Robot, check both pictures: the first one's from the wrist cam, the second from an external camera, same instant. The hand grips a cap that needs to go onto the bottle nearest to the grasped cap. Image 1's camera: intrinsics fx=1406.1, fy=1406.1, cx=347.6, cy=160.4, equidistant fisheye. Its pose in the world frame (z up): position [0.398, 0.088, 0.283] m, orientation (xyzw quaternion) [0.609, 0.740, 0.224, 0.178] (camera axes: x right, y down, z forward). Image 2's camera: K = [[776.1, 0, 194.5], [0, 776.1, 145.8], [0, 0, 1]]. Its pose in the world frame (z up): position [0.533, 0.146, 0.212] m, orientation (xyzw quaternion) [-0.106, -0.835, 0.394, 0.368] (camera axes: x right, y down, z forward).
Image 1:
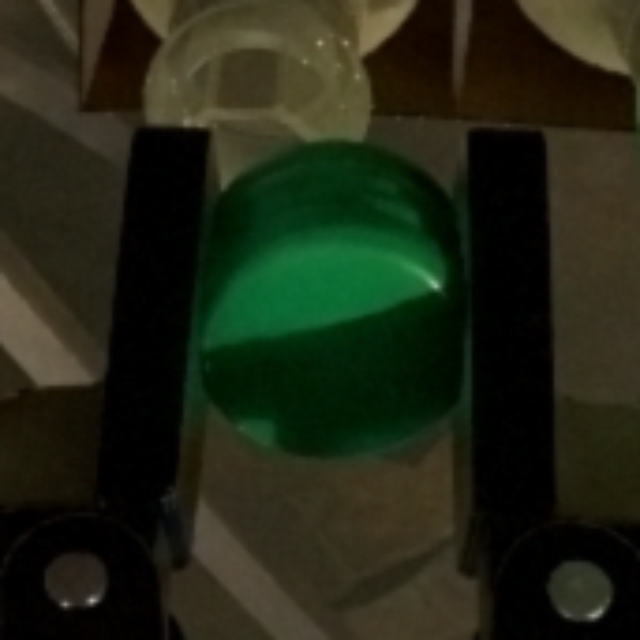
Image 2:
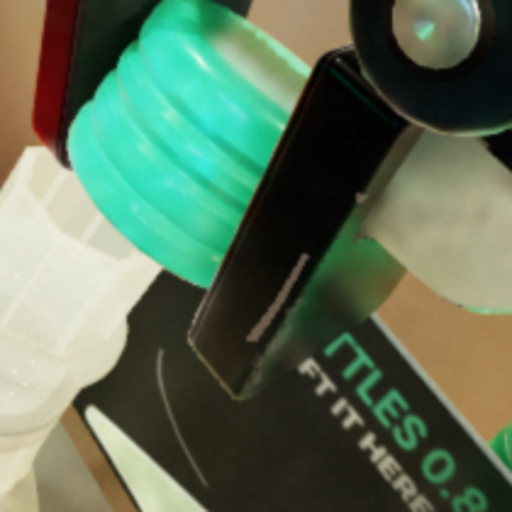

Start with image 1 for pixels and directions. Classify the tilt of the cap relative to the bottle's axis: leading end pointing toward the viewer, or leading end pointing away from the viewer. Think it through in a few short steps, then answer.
Leading end at (334,251)
10 mm back along its center line: (334,309)
If it were straight, that would be at (334,317)
The difference has a component of 7.7 px toward the viewer
At about 8.42 px/mm, that's 7.7 / 8.42 = 0.9 mm
Its back end leans asin(0.9 / 10) = 5° that way, so its leading end points away from the viewer
Answer: Away
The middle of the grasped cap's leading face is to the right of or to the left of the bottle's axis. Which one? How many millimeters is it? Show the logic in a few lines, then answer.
Leading end at (334,251), bottle at (250,187)
Gap along the axis ≈ 8.6 mm
Pushed straight on, it lands at (334,201)
Its miss has a component of 84.8 px to the right
Scale that way ≈ 9.79 px/mm
Offset = 84.8 / 9.79 = 8.7 mm
Answer: 8.7 mm right
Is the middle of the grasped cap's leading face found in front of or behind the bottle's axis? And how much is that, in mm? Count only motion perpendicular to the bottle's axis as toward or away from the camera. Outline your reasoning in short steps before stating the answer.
Image 1: leading end at (334,251), bottle at (250,187)
Image 2: leading end at (172,204), bottle at (97,202)
Let g be the gap along the axis, d the offset away from image 1's camera, and s the offset to the right in image 1
s ≈ 8.7 mm
In image 1 it looks 5.6 mm out along the axis: 0.57 g + 0.82 d - 0.04 s = 5.6
In image 2 it looks 4.0 mm out along the axis: 0.85 g - 0.43 d - 0.31 s = 4.0
Solving: g = 8.5 mm, d = 1.3 mm
Answer: 1.3 mm behind
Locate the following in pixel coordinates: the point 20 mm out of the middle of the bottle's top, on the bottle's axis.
(239,311)
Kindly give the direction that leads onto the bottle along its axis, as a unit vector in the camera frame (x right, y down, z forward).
[-0.01, -0.55, 0.84]
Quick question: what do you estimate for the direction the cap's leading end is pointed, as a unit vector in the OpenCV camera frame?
[-0.01, -0.47, 0.88]
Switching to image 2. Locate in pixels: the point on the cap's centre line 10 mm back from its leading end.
(231,130)
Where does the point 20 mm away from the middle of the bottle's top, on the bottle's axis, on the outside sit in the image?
(192,63)
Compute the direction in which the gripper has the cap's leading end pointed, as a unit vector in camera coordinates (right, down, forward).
[-0.58, 0.74, 0.34]
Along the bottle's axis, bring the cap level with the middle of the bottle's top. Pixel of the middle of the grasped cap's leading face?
(129,261)
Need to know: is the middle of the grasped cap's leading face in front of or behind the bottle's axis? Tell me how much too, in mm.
5.8 mm in front
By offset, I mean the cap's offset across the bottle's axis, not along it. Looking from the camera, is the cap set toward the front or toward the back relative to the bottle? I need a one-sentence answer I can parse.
It is set toward the front.
